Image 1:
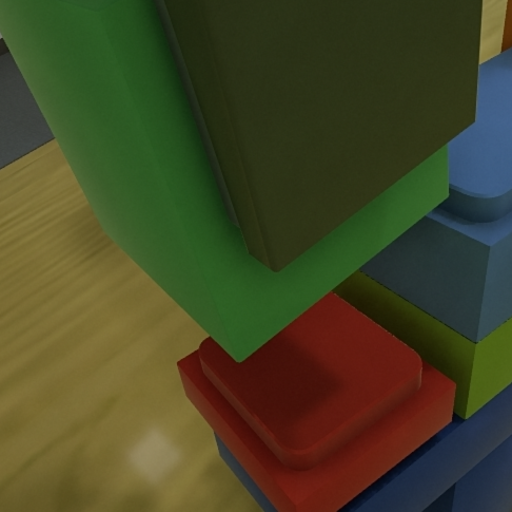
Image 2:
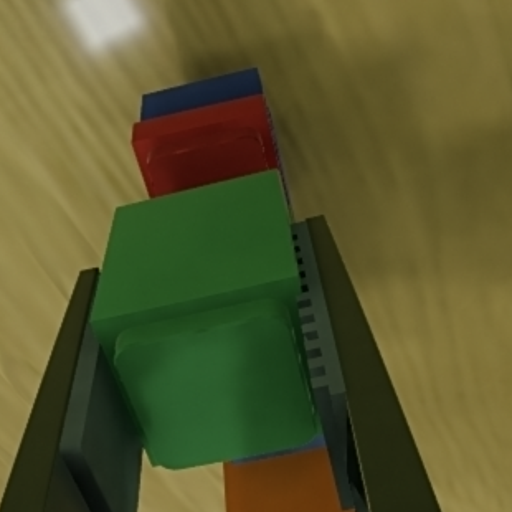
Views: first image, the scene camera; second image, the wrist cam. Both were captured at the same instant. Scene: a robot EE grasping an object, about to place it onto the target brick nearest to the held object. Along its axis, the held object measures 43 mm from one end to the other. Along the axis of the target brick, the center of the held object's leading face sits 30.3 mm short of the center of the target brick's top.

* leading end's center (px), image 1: (257, 216)
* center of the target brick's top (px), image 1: (302, 353)
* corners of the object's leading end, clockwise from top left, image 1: (103, 232), (268, 120), (450, 196), (239, 365)
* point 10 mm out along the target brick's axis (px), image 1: (298, 309)
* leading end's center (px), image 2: (216, 258)
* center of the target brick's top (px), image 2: (214, 195)
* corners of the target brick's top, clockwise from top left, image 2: (142, 159), (259, 132), (282, 229), (173, 252)
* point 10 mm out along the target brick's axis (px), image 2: (216, 219)
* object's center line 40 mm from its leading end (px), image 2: (218, 387)
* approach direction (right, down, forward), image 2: [-0.04, -0.55, 0.83]
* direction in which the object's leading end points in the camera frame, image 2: [-0.01, -0.44, 0.90]
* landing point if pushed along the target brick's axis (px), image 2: (211, 177)
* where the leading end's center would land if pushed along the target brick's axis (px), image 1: (277, 366)
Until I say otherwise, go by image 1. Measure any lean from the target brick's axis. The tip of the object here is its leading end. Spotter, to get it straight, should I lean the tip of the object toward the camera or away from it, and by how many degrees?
Toward the camera, 4°
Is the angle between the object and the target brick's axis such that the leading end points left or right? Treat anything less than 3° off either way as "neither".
right
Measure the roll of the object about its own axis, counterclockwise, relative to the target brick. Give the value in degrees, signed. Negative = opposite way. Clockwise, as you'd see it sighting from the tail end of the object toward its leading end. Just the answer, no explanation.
1
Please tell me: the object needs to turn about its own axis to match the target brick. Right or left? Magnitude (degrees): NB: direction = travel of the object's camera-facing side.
left, 1°
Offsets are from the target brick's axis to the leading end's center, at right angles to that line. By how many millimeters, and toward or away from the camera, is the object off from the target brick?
2.4 mm toward the camera.
